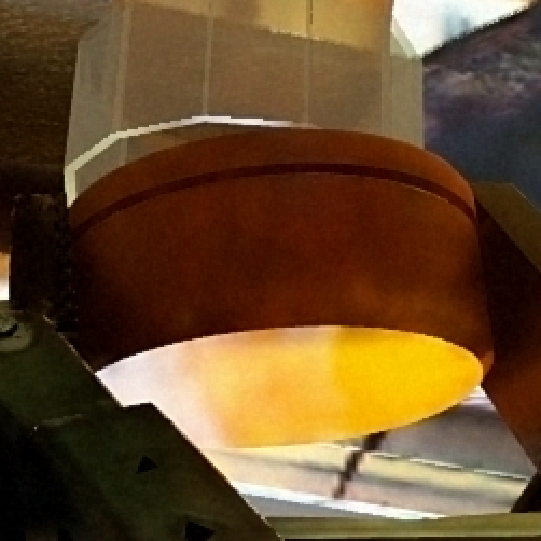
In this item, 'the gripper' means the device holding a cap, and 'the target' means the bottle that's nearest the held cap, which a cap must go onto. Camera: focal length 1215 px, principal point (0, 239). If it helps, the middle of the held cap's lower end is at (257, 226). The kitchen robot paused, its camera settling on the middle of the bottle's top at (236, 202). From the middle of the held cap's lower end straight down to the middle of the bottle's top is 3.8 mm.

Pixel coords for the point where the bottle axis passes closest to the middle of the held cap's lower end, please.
(235, 227)
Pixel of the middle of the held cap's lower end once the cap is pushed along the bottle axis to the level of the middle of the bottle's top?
(259, 200)
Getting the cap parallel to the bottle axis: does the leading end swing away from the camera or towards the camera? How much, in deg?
towards, 2°
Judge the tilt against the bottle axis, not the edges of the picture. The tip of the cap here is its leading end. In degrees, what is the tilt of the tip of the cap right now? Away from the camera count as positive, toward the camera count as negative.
+2°
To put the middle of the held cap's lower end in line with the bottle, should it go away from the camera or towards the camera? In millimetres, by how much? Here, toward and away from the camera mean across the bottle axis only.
away, 0.8 mm
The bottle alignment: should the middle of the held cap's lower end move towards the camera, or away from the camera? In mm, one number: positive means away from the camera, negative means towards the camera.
0.8
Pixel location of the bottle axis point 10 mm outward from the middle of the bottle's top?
(232, 270)
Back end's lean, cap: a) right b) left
a
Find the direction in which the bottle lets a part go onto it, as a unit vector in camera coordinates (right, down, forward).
[0.12, -0.92, 0.38]
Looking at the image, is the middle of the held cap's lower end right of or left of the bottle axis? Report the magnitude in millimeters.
right, 3.0 mm
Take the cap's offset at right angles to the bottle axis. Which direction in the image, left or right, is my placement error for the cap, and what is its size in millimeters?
Right, 3.0 mm
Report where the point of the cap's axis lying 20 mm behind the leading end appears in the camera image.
(272, 368)
